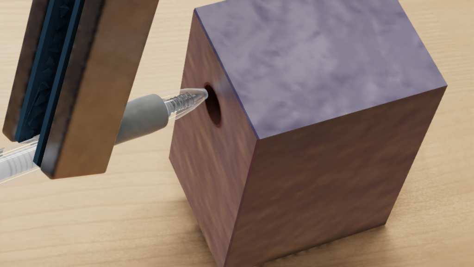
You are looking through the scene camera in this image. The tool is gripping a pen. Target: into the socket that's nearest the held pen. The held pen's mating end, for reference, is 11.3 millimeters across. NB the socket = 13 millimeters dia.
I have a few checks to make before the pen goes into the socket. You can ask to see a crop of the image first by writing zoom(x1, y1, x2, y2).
zoom(60, 0, 230, 170)
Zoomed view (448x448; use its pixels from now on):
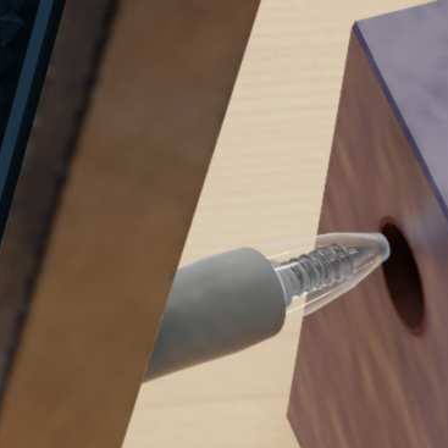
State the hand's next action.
Swing the pen's tail end 4° up in the image and 15° away from the camera, pivoting on its leading end. Move the pen 4.0 mm down in the image and 1.2 mm away from the camera. Then push it straight in.
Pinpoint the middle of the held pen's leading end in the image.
[381, 245]
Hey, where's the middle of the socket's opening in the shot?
[401, 276]
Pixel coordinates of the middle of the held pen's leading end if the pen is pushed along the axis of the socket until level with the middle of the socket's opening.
[395, 242]
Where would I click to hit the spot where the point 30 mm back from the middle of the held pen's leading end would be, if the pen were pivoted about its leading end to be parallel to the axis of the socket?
[138, 312]
